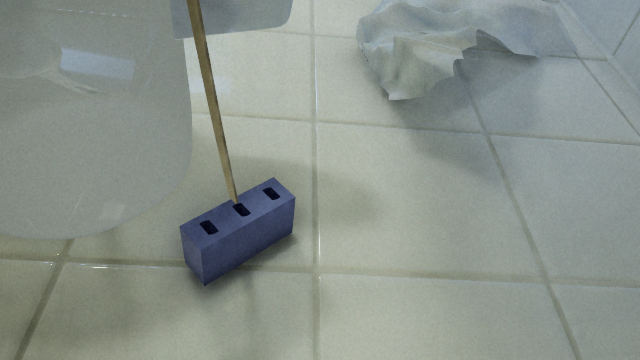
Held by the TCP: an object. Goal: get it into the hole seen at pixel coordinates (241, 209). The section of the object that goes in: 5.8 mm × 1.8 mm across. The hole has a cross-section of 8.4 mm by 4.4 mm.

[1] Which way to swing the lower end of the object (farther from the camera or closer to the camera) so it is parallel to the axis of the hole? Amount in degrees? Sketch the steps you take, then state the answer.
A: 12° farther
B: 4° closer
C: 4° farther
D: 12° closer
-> If it were straight, the object would be seen about 43° from end-on
It's seen about 39° from end-on
Its upper end leans 43 - 39 = 4° closer to the camera, so its lower end points farther from the camera
So: B
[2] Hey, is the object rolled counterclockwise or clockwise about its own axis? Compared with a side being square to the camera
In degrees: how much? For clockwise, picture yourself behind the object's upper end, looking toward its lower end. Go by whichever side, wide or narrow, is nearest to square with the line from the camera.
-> 29° counterclockwise
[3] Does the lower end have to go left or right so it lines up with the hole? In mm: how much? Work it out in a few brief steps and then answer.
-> Lower end at (234, 200), hole at (241, 209)
Gap along the axis ≈ 12.2 mm
Pushed straight in, it lands at (234, 219)
Its miss has a component of 7.1 px left
Scale that way ≈ 2.37 px/mm
Offset = 7.1 / 2.37 = 3.0 mm
So: 3.0 mm right
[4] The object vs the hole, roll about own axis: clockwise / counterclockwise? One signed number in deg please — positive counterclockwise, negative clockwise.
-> 2
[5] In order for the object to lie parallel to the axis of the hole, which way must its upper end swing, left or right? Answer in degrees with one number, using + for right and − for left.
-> 5
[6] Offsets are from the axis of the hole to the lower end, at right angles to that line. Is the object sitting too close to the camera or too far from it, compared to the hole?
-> Too close
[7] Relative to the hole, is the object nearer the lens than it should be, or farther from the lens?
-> Nearer
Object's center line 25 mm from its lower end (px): (226, 157)
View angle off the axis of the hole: 42°
